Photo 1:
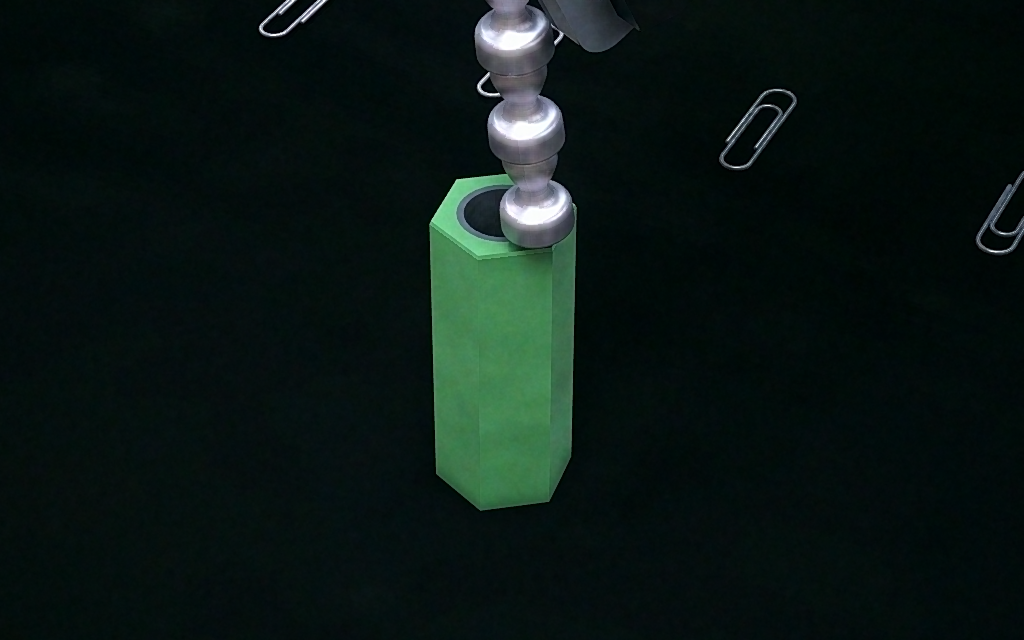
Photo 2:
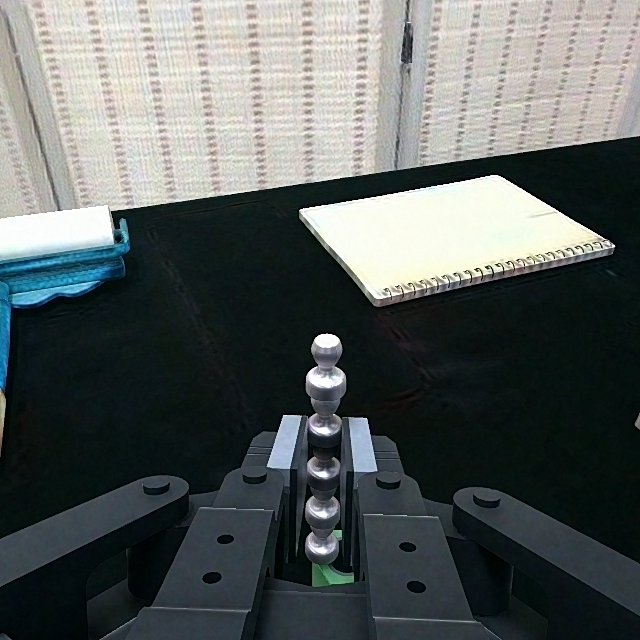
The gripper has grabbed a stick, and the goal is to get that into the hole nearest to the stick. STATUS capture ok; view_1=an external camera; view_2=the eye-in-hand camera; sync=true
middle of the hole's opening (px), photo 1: (503, 212)
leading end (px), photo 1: (538, 224)
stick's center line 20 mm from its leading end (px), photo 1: (524, 118)
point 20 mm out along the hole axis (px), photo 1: (503, 101)
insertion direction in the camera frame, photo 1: [0.00, 0.77, 0.64]
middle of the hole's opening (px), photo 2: (346, 555)
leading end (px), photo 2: (321, 551)
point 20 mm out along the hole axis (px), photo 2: (348, 518)
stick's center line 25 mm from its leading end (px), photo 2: (323, 494)
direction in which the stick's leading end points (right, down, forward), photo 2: [-0.02, 0.88, 0.48]
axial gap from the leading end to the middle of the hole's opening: 2.5 mm
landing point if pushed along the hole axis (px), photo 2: (321, 555)
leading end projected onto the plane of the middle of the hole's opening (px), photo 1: (538, 238)
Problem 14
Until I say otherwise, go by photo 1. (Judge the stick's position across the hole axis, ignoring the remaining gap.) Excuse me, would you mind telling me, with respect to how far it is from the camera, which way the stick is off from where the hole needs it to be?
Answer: Too near the camera
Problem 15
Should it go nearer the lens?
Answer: No
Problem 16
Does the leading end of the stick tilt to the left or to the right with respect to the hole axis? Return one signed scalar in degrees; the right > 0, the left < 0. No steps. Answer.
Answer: 6
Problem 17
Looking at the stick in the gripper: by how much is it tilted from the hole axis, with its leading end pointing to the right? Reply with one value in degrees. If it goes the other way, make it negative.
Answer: 6
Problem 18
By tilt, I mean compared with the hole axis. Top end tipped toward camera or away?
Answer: toward
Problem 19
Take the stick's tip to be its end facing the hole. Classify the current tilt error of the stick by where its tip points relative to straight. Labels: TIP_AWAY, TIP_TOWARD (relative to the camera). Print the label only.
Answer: TIP_AWAY
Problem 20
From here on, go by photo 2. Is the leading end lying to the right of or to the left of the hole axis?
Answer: left
